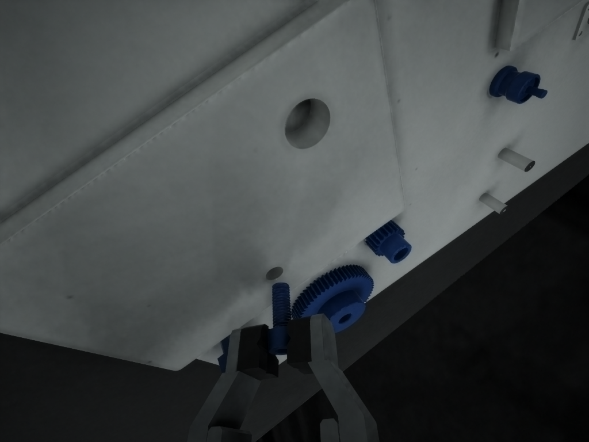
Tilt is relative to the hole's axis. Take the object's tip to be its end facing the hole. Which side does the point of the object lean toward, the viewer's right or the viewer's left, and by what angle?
The viewer's right, 23°

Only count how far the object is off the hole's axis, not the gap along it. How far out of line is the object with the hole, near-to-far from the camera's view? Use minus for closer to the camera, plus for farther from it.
+1.6 mm

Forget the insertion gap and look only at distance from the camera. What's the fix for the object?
Move it toward the camera.

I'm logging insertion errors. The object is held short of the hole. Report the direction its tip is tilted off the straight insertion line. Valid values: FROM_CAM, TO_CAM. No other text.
TO_CAM

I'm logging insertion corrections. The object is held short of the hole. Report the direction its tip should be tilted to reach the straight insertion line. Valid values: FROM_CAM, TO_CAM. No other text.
FROM_CAM
